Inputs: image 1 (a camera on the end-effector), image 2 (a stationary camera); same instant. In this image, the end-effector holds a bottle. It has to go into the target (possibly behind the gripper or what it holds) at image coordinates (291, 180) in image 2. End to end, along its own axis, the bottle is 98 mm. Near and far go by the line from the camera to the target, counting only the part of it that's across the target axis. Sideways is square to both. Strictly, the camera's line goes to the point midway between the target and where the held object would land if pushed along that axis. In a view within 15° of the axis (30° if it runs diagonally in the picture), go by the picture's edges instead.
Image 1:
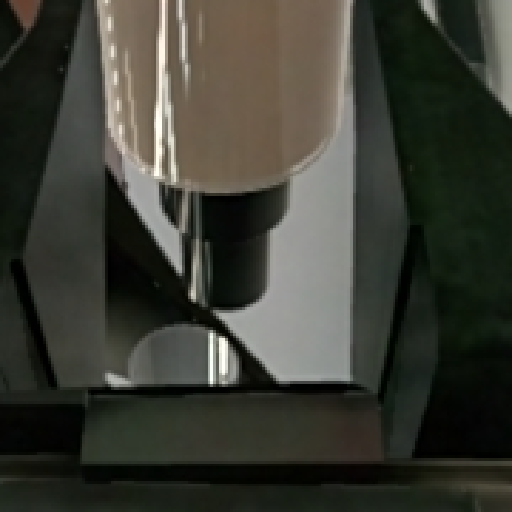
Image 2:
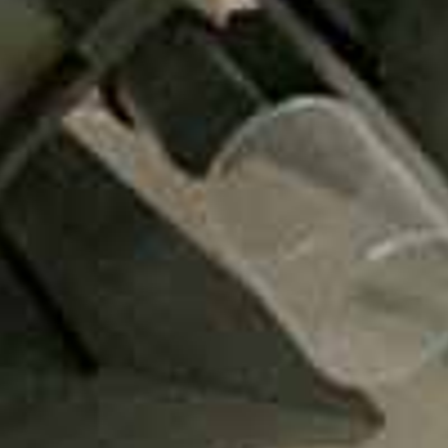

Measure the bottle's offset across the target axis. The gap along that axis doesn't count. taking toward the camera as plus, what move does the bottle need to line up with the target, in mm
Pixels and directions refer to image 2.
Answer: +7.9 mm
